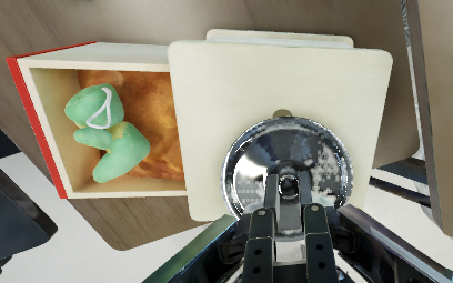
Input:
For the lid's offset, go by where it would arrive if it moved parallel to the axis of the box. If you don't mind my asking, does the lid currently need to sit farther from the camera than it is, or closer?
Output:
closer
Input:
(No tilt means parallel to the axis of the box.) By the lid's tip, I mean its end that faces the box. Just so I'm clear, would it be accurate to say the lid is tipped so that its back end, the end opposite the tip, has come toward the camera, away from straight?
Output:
Yes
